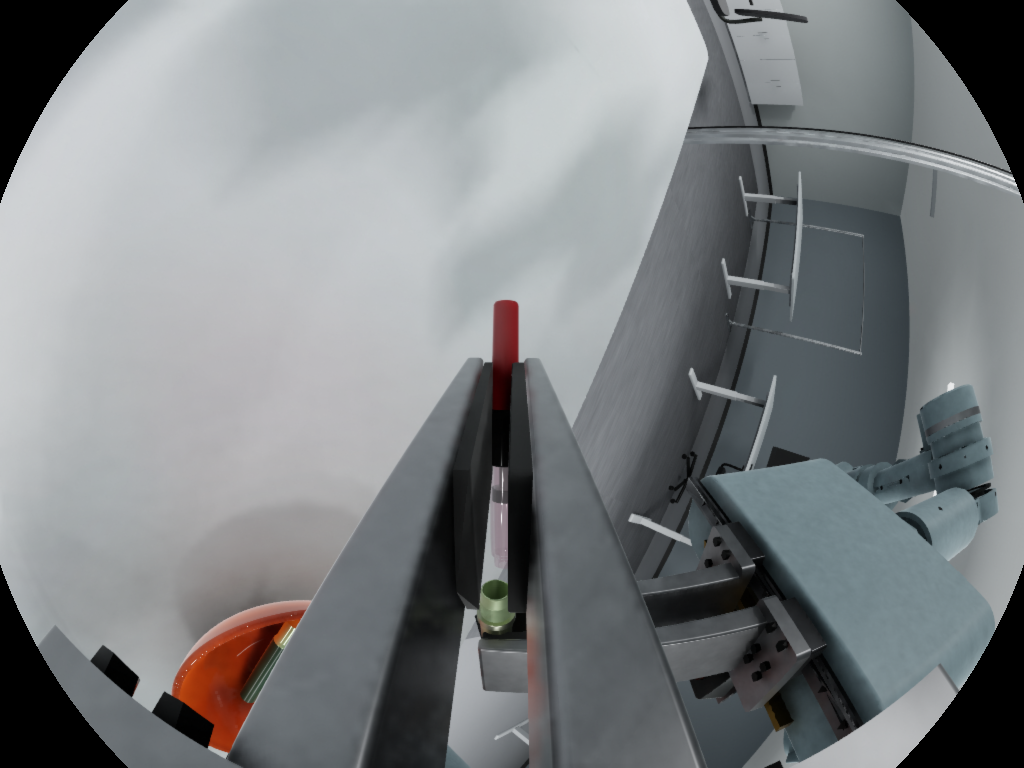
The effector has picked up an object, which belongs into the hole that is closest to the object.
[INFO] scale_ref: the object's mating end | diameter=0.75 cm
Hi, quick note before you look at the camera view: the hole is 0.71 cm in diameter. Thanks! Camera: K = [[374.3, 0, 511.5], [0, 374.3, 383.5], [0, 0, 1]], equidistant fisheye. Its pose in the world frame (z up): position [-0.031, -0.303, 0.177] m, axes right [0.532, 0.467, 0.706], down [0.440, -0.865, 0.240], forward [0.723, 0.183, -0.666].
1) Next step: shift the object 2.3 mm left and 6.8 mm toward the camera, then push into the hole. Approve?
No. Swing the object's back end 16° toward the camera, pivoting on its leading end. Then make that move, and guide it straight in.
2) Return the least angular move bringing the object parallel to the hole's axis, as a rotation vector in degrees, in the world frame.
[9, 7, 11]
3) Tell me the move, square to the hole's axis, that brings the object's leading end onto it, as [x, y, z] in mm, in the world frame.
[-4.9, -4.0, 3.3]
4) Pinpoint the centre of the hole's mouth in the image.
(495, 589)
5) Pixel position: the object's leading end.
(504, 563)
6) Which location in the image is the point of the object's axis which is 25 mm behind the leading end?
(504, 480)
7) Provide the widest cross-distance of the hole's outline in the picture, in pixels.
26
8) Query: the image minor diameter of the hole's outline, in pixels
19
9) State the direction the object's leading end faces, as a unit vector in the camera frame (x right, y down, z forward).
[-0.01, 1.00, 0.03]
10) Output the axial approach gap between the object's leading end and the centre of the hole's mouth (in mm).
3.5
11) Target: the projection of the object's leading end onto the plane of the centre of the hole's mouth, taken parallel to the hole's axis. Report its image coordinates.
(503, 572)
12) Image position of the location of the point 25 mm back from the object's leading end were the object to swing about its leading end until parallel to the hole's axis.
(504, 492)
